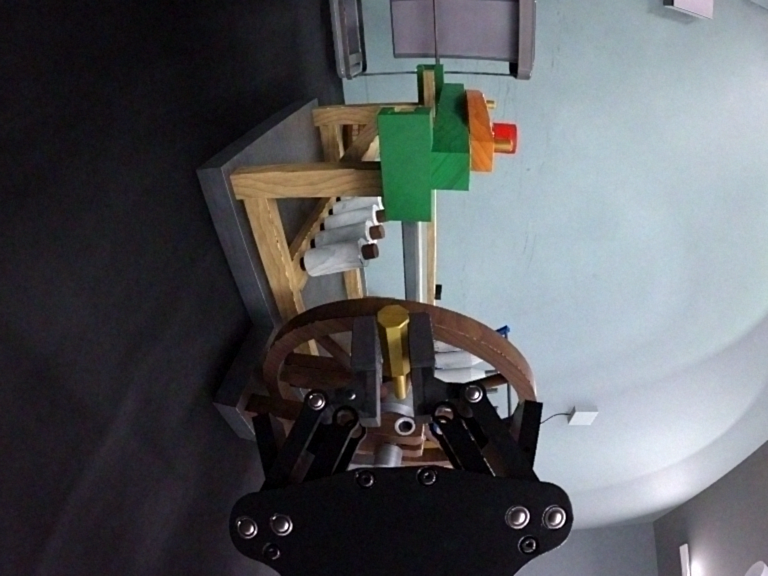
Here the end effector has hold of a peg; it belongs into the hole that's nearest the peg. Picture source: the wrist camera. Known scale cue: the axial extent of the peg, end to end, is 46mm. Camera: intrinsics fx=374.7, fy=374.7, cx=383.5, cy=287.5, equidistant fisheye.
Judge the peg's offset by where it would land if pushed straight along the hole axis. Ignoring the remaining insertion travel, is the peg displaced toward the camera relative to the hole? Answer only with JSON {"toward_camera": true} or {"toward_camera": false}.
{"toward_camera": false}
